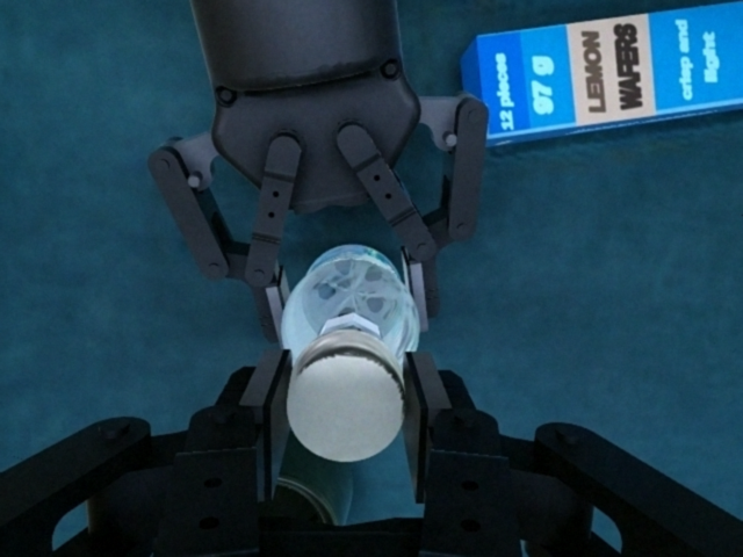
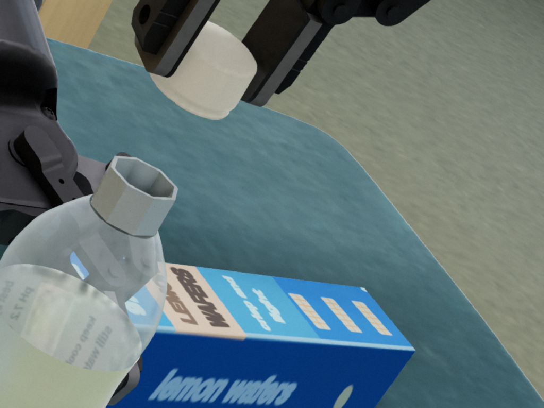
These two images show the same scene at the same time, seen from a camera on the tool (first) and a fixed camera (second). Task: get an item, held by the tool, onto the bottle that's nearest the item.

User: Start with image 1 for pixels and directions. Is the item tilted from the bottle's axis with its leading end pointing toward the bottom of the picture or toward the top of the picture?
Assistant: Up
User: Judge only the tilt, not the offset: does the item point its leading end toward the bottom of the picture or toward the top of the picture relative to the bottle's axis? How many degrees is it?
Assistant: Up, 6°
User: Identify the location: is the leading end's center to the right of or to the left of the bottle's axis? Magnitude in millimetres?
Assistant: Left, 0.1 mm
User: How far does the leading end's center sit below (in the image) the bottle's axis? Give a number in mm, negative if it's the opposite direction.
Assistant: -2.6
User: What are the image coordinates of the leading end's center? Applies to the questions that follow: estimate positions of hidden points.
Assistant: (347, 379)
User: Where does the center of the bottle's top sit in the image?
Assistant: (349, 357)
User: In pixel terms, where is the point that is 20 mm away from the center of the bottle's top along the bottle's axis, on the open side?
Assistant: (348, 374)
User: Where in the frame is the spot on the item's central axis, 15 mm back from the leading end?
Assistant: (346, 402)
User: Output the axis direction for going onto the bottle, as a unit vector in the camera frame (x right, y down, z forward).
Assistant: [-0.02, -0.12, 0.99]
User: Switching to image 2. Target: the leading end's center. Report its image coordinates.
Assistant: (189, 89)
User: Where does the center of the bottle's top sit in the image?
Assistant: (144, 177)
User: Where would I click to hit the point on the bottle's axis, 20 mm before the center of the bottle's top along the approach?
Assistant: (172, 128)
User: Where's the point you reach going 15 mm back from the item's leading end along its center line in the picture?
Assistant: (212, 54)
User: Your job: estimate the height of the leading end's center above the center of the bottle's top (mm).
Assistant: 33.8 mm
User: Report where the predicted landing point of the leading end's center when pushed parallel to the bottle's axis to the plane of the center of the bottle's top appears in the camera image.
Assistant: (142, 173)
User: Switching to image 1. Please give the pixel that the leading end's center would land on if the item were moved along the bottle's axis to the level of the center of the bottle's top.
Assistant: (348, 350)
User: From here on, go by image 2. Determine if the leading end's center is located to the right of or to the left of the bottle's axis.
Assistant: Left
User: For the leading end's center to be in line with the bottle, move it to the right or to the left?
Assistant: Right
